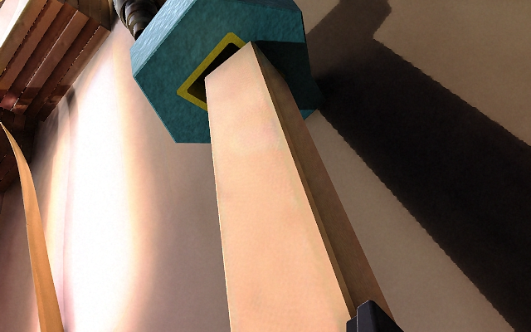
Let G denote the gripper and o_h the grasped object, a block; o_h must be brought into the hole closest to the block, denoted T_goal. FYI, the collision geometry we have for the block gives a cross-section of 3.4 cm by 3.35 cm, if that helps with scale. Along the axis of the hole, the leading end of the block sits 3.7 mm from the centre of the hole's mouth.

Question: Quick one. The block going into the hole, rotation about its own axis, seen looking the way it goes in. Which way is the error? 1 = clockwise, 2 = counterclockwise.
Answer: 1
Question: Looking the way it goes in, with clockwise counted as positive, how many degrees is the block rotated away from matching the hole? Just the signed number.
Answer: +8.8
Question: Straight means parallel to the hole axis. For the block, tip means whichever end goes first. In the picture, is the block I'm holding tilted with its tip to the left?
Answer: No
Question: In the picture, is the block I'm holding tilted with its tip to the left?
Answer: No
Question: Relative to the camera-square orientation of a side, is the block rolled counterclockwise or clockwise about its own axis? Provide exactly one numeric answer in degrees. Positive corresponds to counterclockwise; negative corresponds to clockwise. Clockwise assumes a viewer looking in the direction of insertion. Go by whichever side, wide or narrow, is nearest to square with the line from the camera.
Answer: +23.7
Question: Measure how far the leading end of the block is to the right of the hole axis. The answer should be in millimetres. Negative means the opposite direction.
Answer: +7.9
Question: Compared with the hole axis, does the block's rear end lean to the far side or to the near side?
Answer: Near side
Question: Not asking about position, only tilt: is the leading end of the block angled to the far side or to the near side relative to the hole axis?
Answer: Far side
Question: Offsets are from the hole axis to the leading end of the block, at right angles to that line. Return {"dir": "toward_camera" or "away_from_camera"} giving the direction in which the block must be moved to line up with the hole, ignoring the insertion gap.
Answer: {"dir": "away_from_camera"}
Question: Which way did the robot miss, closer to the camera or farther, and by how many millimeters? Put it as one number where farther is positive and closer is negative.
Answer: -1.3 mm
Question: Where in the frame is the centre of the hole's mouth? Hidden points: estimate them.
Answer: [232, 84]
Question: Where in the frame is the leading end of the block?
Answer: [246, 81]
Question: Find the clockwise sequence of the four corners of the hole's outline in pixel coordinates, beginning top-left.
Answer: [230, 41], [277, 77], [234, 120], [185, 91]
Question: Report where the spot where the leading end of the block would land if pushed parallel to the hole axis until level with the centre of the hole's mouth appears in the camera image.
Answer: [244, 77]
